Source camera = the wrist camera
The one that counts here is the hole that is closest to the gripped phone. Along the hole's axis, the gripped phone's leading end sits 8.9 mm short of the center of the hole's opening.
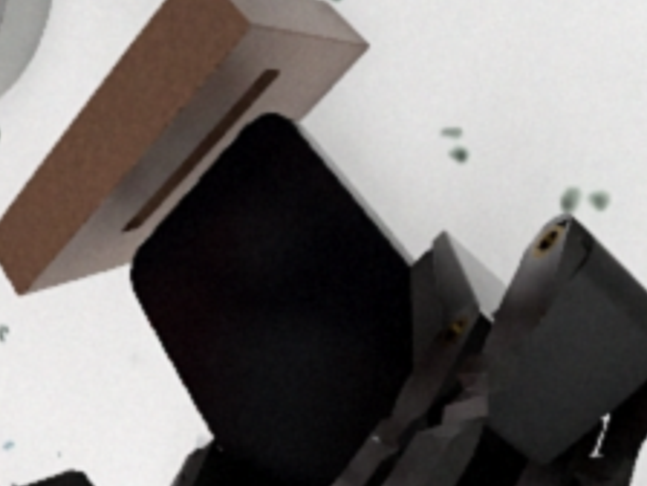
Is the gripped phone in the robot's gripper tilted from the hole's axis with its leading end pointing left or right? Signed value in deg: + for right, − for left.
4
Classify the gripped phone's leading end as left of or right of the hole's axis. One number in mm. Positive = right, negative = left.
-5.6
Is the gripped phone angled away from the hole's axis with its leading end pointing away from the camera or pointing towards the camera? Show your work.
If it were straight, the gripped phone would be seen about 74° from end-on
It's seen about 58° from end-on
Its back end leans 74 - 58 = 16° towards the camera, so its leading end points away from the camera
Answer: Away
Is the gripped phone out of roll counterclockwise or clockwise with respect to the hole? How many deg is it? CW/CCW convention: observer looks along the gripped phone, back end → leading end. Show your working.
Across its leading end, its midline runs from (139, 254) to (264, 114)
Matched to the hole, that would run from (145, 255) to (258, 112)
So it's rolled about 5° clockwise
Answer: 5° clockwise
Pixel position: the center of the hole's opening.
(196, 157)
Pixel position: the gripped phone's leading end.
(198, 189)
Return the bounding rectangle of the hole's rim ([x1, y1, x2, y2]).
[118, 68, 283, 233]
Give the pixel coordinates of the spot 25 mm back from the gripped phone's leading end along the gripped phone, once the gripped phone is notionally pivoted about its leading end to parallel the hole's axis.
(246, 251)
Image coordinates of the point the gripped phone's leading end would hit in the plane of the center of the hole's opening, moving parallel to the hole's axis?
(182, 167)
